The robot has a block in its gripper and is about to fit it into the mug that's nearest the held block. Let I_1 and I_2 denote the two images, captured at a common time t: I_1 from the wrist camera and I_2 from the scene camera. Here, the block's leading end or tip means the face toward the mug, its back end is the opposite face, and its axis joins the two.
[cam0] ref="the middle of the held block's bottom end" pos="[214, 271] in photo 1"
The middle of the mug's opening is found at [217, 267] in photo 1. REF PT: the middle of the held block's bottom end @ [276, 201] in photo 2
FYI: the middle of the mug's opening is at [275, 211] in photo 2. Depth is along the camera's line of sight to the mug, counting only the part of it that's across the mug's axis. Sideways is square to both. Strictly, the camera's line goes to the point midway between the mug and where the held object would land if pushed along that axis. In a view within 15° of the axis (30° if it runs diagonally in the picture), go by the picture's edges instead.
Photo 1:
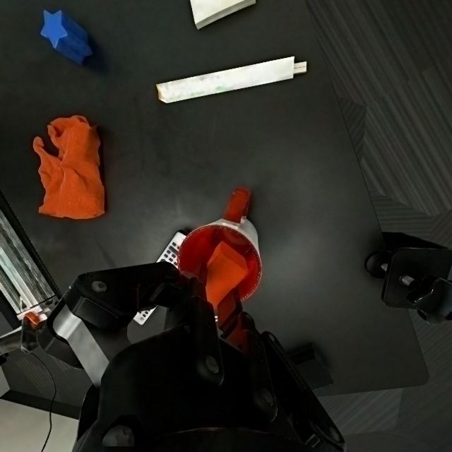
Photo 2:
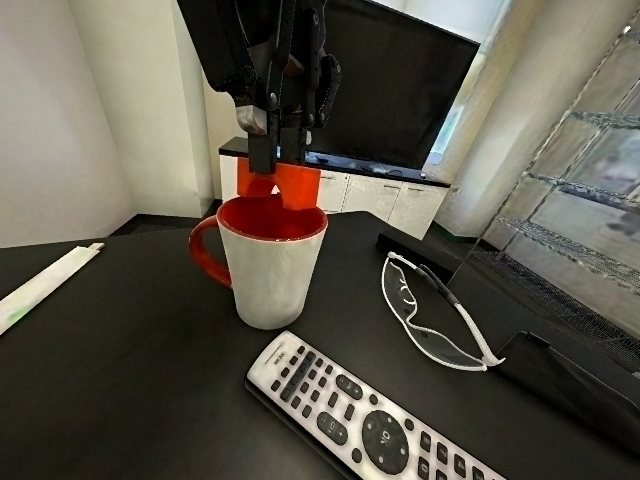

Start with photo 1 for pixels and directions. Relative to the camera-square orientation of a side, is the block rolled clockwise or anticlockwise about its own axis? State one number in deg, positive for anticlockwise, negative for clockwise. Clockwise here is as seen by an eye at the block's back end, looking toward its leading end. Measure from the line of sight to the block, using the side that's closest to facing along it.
-32

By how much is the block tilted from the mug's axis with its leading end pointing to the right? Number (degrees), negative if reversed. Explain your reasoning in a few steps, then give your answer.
Leading end at [214, 271]
30 mm back along its center line: [212, 288]
If it were straight, that would be at [204, 287]
The difference has a component of 6.9 px to the right
At about 1.19 px/mm, that's 6.9 / 1.19 = 5.8 mm
Its back end leans asin(5.8 / 30) = 11° that way, so its leading end points to the left
So: -11
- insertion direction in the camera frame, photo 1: [0.20, -0.22, 0.95]
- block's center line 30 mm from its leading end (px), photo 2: [279, 163]
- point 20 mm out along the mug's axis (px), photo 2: [276, 189]
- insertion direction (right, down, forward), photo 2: [-0.16, 0.84, 0.51]
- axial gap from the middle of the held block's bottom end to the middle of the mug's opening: 9.6 mm
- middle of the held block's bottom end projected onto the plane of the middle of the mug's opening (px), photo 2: [275, 212]
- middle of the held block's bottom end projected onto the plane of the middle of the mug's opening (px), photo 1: [216, 267]
